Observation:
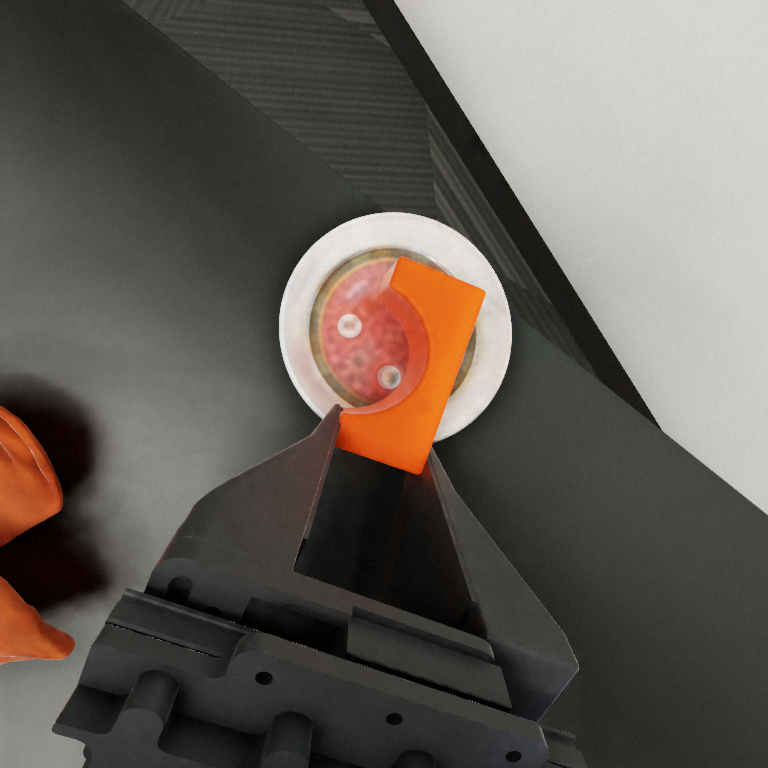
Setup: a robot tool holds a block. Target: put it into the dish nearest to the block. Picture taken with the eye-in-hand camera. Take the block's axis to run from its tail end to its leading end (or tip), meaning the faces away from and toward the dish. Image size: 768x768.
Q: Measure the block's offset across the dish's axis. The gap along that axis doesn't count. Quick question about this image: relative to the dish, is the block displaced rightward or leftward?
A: It's displaced leftward.
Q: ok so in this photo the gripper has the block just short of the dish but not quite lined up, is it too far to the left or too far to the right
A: too far to the left
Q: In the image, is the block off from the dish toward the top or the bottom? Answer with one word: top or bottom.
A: bottom
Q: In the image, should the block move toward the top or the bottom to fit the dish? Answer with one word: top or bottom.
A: top
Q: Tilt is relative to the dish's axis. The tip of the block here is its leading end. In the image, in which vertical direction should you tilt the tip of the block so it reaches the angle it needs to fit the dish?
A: Down
